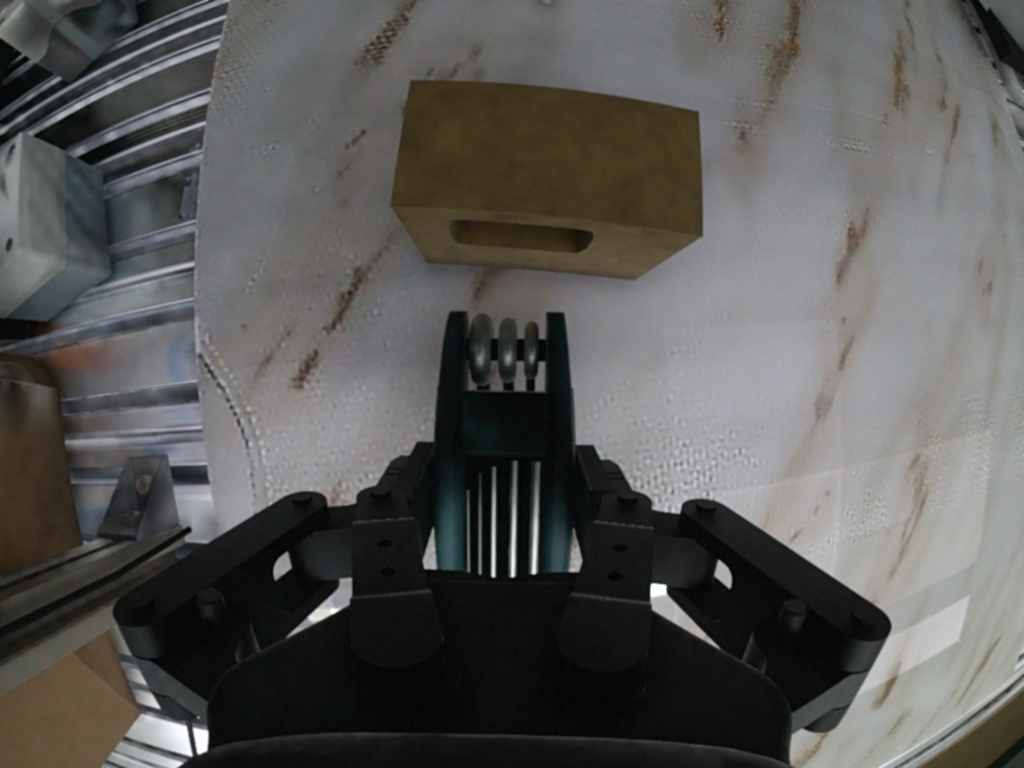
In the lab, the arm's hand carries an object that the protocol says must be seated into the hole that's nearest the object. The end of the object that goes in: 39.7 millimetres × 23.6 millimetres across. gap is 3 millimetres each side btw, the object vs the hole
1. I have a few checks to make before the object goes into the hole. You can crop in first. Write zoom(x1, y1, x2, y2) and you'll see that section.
zoom(200, 130, 830, 760)
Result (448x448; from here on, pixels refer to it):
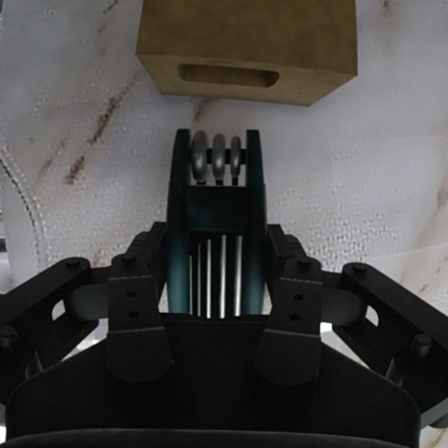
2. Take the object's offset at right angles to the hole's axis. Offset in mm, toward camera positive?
9.3 mm
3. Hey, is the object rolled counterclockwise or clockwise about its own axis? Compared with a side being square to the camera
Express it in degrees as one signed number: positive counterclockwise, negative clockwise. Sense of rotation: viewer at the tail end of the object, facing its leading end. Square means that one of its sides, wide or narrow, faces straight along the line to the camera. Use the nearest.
2.4
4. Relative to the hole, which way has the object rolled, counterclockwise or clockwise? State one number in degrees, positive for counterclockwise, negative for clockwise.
3.5
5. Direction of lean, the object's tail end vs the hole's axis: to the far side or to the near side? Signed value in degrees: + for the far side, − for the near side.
0.4
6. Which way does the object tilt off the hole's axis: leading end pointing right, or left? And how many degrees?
left, 3.3°
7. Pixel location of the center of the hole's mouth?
[227, 76]
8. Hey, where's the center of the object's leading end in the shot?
[218, 129]
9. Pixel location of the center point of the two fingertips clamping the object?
[216, 247]
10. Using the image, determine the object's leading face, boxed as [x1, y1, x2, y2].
[175, 127, 260, 131]
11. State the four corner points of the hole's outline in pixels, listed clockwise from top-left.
[174, 63], [283, 72], [271, 88], [180, 81]
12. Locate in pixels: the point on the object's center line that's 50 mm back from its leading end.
[216, 247]
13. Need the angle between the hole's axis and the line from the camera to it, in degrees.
74.0°
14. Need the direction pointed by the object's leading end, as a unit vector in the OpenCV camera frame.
[0.02, -1.00, -0.03]
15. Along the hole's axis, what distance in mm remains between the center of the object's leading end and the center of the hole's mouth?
25.9 mm
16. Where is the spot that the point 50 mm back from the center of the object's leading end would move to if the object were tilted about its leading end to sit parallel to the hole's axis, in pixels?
[209, 247]
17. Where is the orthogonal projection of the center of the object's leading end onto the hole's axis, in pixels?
[223, 132]
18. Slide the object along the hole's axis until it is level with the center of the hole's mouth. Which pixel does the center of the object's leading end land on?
[222, 70]
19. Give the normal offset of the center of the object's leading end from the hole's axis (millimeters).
9.6 mm
